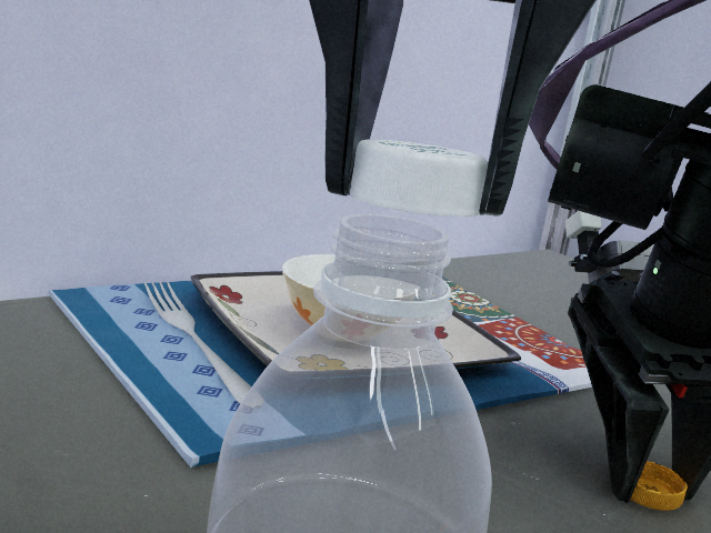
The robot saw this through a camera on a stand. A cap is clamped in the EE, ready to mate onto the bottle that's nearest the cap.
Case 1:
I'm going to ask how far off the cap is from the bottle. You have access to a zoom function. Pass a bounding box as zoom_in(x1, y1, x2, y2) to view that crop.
zoom_in(290, 80, 560, 350)
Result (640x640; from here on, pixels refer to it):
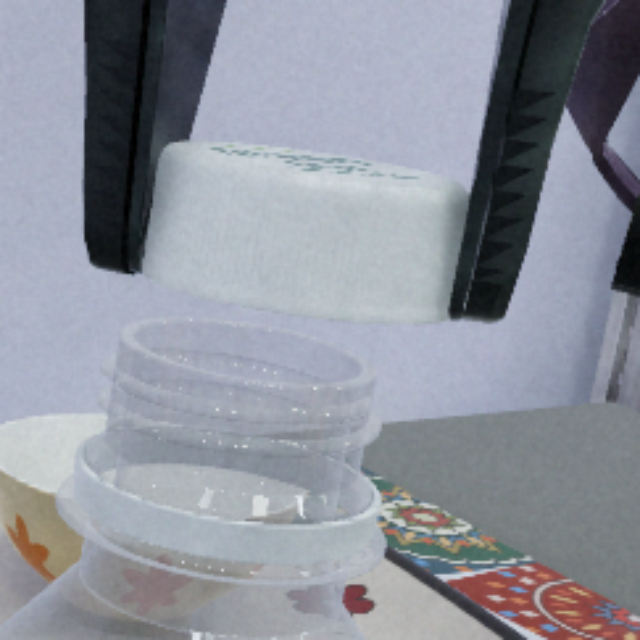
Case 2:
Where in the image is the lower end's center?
(296,291)
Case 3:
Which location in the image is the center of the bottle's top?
(248,349)
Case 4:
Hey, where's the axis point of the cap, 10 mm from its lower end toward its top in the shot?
(312,188)
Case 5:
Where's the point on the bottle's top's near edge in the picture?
(242,380)
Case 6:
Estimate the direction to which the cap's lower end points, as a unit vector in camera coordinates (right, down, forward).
[-0.13, 0.96, 0.23]
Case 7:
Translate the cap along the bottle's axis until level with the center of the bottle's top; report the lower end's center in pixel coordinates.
(287,345)
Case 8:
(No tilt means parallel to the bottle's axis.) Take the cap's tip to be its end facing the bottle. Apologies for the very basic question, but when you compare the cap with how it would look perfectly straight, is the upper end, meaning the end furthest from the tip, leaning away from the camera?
Yes
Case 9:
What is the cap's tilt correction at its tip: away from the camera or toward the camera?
The tip needs 3° away from the camera.
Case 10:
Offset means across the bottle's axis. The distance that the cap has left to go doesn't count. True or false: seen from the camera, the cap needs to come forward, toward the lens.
True
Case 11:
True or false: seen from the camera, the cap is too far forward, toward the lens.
False
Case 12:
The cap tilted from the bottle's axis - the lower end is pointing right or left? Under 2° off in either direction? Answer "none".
none
